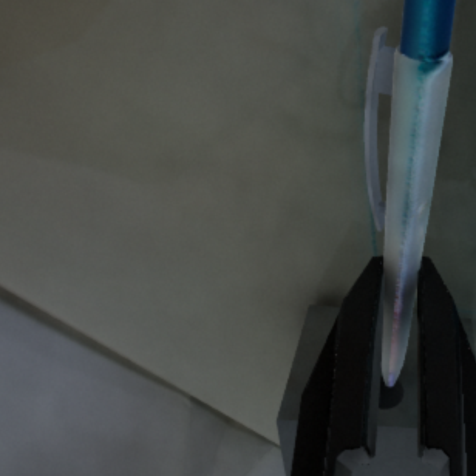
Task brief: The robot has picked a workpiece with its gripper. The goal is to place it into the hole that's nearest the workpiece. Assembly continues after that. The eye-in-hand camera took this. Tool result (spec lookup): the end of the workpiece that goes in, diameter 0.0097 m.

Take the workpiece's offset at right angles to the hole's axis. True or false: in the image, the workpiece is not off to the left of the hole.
True

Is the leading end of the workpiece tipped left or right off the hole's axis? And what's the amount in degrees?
right, 1°

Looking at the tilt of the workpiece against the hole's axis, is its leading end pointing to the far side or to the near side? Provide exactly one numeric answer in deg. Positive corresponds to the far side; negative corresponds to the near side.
6

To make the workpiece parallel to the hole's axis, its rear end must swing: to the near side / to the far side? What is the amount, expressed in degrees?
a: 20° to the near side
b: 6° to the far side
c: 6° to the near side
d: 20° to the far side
b

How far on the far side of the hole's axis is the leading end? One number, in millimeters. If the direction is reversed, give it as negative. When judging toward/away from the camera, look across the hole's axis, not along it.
2.7

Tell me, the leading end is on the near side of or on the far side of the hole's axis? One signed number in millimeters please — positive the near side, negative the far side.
-2.7
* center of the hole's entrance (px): (384, 392)
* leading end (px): (389, 383)
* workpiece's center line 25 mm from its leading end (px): (393, 347)
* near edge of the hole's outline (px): (382, 409)
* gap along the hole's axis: 2.2 mm
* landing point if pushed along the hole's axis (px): (389, 386)
